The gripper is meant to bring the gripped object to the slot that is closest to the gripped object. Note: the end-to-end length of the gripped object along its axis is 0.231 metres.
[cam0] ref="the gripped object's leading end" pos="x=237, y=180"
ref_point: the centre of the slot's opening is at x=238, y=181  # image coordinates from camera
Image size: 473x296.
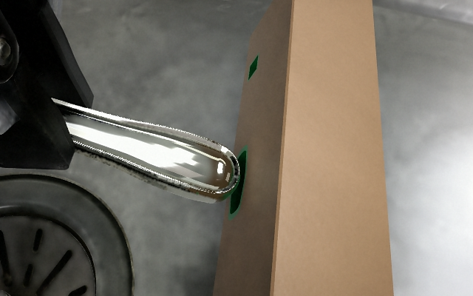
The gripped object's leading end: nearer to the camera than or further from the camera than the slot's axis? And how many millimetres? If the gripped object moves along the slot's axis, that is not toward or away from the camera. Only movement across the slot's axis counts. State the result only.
0.6 mm nearer
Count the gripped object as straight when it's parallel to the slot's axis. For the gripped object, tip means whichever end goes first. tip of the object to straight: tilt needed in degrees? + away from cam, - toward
-3°
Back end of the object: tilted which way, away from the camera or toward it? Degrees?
Toward the camera, 3°
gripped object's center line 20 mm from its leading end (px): x=179, y=161
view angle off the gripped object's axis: 70°
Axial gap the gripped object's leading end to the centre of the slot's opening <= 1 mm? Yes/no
yes
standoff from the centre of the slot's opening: 0.6 mm
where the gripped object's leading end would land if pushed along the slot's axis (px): x=238, y=180
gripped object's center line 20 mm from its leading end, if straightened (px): x=178, y=161
